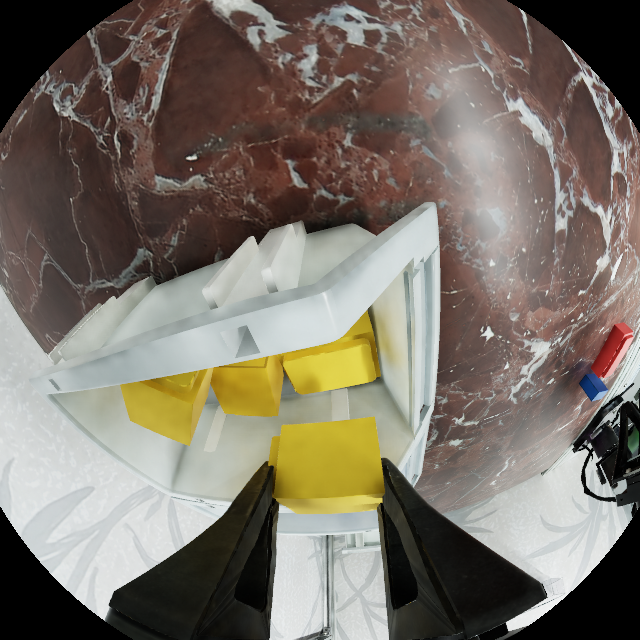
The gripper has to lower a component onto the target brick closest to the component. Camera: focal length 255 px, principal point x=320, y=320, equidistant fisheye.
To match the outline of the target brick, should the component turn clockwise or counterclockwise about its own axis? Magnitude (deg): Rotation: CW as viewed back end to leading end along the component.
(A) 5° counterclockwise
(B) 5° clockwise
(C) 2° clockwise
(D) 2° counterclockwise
A

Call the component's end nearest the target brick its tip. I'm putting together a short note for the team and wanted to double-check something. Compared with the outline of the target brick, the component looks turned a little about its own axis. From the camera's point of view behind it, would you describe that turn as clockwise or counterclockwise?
Clockwise

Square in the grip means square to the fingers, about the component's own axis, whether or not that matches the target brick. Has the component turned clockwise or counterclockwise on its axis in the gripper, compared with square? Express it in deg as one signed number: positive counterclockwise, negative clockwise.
8

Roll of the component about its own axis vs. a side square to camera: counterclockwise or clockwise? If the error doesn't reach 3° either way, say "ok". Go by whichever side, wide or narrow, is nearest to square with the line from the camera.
Counterclockwise

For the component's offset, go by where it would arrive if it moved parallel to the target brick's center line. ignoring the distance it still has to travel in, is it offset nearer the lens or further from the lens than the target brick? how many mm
further from the lens, 13.0 mm
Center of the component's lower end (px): x=332, y=438
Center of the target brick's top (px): x=331, y=372
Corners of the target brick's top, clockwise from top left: x=280, y=361, x=369, y=342, x=377, y=381, x=298, y=396
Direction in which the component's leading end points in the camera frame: [0.01, -0.59, 0.81]
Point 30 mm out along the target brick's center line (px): x=333, y=424
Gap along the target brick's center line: 29.6 mm
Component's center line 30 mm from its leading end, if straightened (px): x=334, y=502
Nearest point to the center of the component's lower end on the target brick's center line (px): x=333, y=423
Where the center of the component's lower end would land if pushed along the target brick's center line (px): x=330, y=389
